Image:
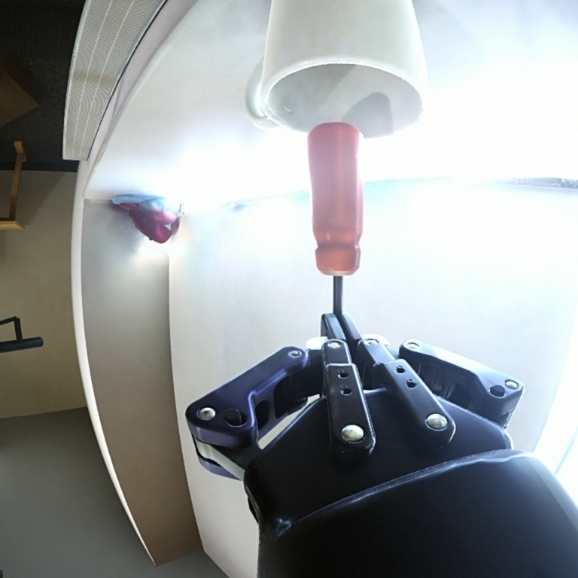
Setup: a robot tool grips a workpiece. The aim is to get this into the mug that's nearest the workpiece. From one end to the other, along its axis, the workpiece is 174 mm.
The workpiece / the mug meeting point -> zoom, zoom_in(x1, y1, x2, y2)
zoom_in(170, 0, 520, 350)
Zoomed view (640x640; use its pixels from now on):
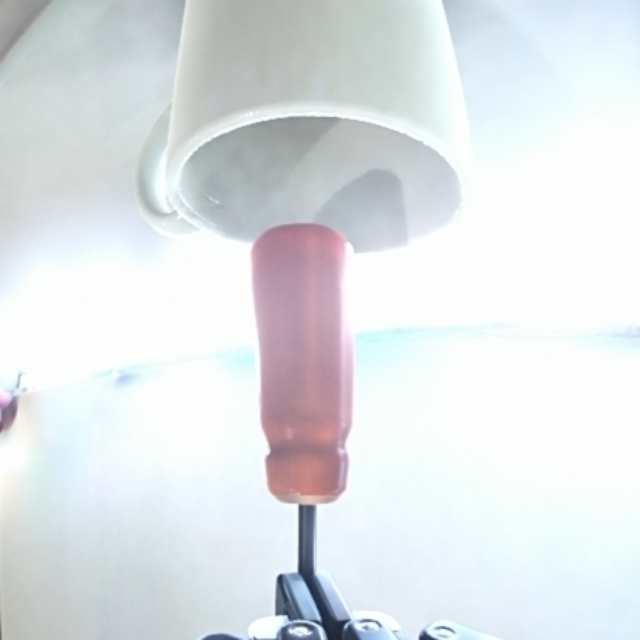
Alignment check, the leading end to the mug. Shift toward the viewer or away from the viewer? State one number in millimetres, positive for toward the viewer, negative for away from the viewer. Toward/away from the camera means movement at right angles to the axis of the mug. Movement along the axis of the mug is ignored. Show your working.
Leading end at [300, 240], mug at [320, 199]
Gap along the axis ≈ 4.8 mm
Pushed straight in, it lands at [300, 227]
Its miss has a component of 28.6 px away from the viewer
Scale that way ≈ 1.41 px/mm
Offset = 28.6 / 1.41 = 20.3 mm
=> 20.3
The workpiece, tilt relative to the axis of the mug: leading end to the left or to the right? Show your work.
Leading end at [300, 240]
50 mm back along its center line: [306, 386]
If it were straight, that would be at [295, 386]
The difference has a component of 10.5 px to the right
At about 3.2 px/mm, that's 10.5 / 3.2 = 3.3 mm
Its back end leans asin(3.3 / 50) = 4° that way, so its leading end points to the left
=> Left
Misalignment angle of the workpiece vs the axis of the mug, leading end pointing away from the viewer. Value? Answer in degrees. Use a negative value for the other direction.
-1
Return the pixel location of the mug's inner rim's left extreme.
[179, 200]
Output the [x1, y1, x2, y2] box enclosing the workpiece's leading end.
[253, 220, 347, 256]
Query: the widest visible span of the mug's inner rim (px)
287 px
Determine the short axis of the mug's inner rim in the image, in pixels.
137 px
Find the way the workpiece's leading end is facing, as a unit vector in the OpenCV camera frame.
[-0.02, -0.99, -0.12]
